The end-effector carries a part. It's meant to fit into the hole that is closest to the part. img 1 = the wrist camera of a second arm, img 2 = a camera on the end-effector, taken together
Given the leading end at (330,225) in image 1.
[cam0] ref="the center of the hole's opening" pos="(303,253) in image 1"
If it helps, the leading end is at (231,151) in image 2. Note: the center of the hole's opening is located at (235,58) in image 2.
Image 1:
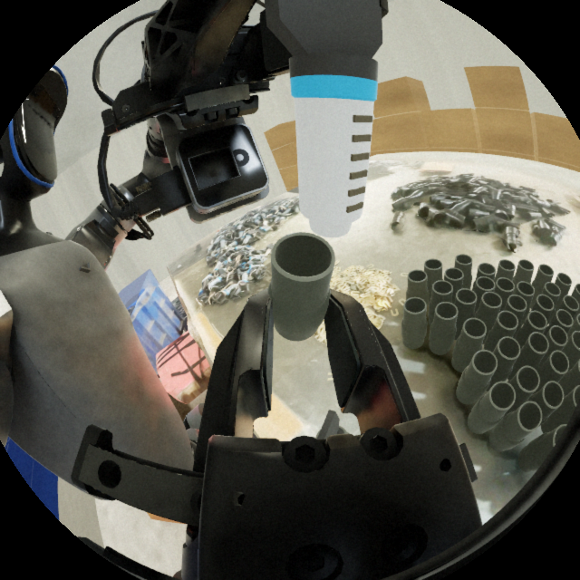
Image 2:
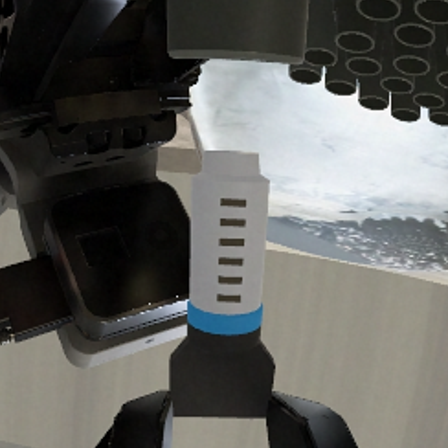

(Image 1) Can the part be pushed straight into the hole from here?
Not yet. Swing the part's back end 6° to the right and 6° nearer to the camera, pivoting on its leading end. Move the part 6.0 mm to the left and 5.7 mm further from the camera. Then push it straight in.
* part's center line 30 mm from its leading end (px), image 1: (334,97)
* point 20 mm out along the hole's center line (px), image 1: (309,201)
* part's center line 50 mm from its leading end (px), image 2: (220,383)
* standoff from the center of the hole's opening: 17.6 mm
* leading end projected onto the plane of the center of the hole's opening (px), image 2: (234,59)
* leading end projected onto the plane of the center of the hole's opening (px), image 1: (320,269)

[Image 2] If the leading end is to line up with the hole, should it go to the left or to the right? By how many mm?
right, 0.2 mm

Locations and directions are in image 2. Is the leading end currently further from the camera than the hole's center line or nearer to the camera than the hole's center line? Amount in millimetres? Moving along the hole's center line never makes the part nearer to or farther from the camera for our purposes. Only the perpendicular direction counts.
further, 8.3 mm

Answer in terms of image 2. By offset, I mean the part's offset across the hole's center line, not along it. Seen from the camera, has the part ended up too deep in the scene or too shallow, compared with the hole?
Too deep
